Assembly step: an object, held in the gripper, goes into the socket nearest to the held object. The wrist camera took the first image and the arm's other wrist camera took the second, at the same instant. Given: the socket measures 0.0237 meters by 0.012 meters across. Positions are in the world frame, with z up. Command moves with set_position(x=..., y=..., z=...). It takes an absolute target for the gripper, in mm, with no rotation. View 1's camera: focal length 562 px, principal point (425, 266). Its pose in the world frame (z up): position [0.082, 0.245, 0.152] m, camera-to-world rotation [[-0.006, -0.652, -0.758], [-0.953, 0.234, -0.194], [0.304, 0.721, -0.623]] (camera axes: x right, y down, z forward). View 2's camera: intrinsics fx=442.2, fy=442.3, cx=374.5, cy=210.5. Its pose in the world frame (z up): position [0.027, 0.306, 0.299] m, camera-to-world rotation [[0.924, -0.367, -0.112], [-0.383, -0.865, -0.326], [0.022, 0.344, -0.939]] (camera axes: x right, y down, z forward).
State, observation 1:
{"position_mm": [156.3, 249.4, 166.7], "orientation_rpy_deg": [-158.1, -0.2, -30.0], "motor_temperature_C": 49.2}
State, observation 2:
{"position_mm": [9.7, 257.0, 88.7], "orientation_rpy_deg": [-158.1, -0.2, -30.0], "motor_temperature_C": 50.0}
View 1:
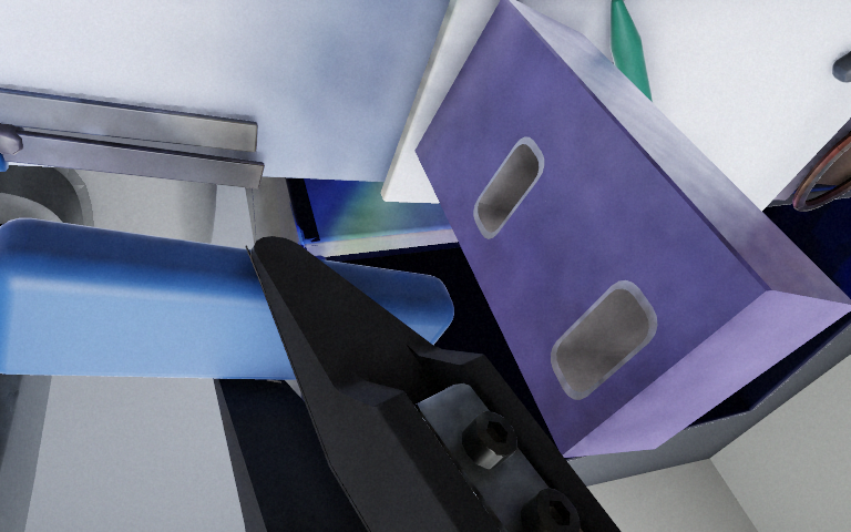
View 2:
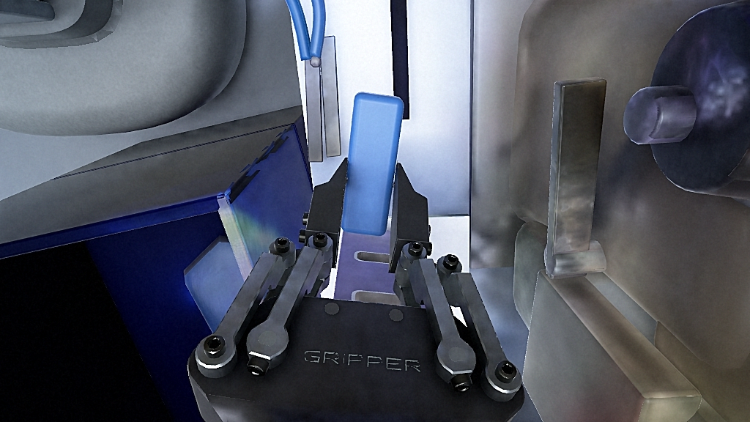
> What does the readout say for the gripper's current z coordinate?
88.7
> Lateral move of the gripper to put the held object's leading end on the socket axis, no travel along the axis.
set_position(x=19.5, y=251.5, z=98.1)
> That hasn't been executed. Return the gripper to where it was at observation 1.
set_position(x=156.3, y=249.4, z=166.7)
